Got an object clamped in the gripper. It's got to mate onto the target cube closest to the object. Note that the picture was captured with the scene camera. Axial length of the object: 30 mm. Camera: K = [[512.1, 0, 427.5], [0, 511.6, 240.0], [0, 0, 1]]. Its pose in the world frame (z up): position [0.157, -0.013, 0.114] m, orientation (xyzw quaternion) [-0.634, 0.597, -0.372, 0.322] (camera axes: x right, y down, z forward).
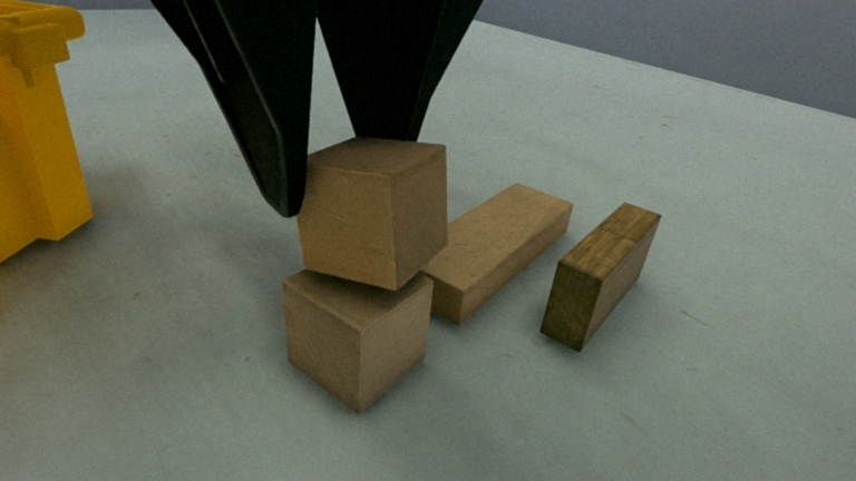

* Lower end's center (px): (378, 257)
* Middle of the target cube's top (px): (359, 279)
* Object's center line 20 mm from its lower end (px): (373, 189)
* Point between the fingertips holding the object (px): (324, 171)
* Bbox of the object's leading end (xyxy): [302, 229, 448, 292]
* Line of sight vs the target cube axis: 54 degrees
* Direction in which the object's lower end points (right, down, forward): [0.03, 0.91, 0.41]
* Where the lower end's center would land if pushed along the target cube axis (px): (378, 268)
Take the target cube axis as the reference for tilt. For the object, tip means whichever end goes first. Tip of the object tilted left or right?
Right
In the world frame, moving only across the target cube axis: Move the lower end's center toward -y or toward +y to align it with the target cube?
+y
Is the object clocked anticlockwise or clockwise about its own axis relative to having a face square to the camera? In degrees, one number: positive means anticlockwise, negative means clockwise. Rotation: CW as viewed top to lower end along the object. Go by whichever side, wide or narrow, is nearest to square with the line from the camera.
-34
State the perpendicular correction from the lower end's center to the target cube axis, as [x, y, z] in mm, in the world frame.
[-6.1, 4.5, 0.0]
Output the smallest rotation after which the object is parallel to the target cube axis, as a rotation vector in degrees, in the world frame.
[7, -7, 0]
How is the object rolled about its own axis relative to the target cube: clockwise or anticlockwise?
Anticlockwise
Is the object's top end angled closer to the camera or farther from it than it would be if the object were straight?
It's angled farther from the camera.
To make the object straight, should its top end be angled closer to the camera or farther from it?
It should be angled closer to the camera.
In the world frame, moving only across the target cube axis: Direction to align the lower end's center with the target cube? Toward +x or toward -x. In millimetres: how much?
6.1 mm -x
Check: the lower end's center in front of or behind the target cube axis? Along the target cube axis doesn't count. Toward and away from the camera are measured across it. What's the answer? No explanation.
Behind
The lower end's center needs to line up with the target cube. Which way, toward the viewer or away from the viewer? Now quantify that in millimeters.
5.7 mm toward
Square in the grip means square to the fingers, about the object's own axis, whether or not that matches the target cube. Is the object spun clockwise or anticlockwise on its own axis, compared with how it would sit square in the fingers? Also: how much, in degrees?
17 degrees anticlockwise
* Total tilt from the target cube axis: 10 degrees
